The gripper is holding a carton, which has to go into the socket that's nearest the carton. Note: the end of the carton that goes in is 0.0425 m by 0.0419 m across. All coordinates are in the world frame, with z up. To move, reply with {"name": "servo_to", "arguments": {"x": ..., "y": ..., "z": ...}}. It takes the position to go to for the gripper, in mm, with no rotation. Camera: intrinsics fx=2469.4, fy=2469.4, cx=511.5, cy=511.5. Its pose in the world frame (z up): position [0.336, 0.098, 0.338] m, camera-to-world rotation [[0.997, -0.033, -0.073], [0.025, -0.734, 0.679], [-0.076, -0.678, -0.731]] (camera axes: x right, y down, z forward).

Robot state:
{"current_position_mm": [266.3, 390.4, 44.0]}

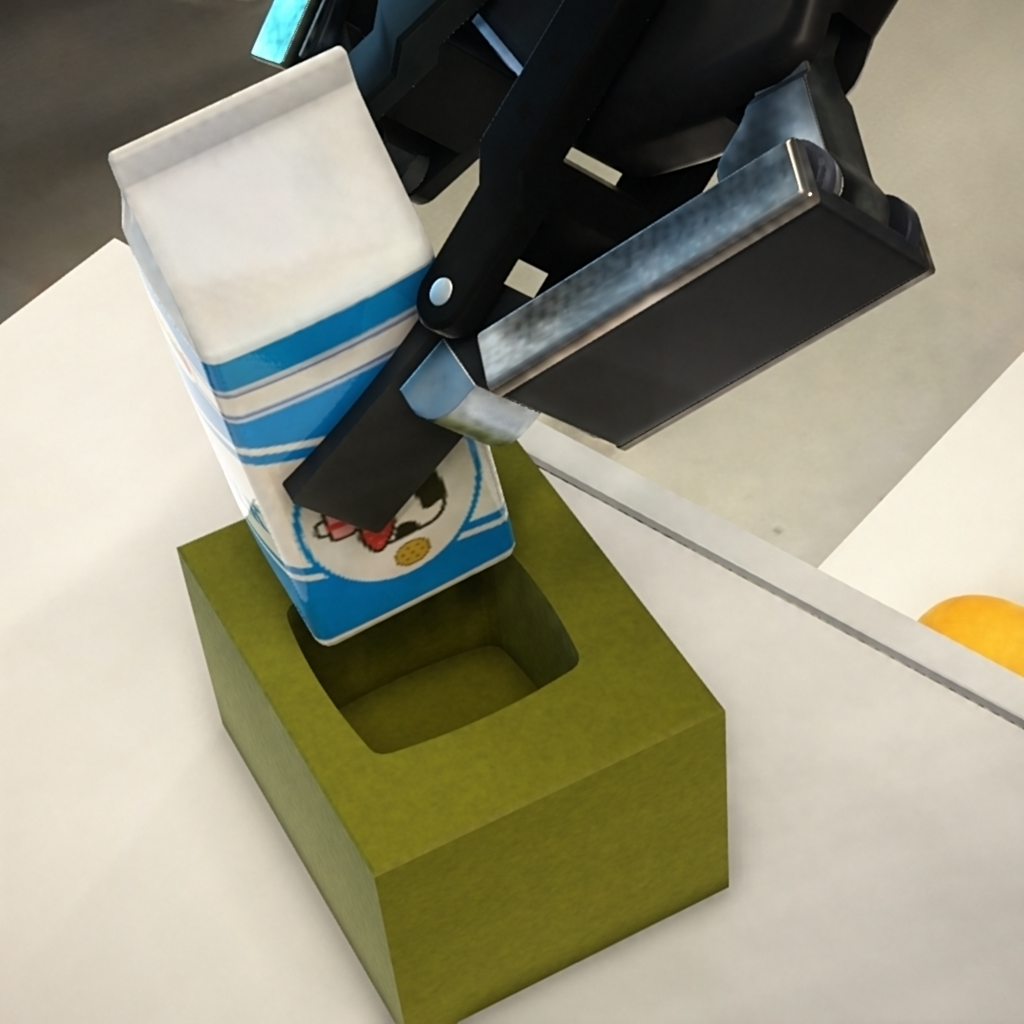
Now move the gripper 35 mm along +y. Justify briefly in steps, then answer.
Now at [266.3, 390.4, 44.0]
Move by [0.0, 35.0, 0.0]
x: 266.3 + 0.0 = 266.3
y: 390.4 + 35.0 = 425.4
z: 44.0 + 0.0 = 44.0
=> {"name": "servo_to", "arguments": {"x": 266.3, "y": 425.4, "z": 44.0}}
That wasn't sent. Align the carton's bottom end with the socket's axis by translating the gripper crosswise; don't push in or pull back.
{"name": "servo_to", "arguments": {"x": 276.2, "y": 369.8, "z": 44.0}}
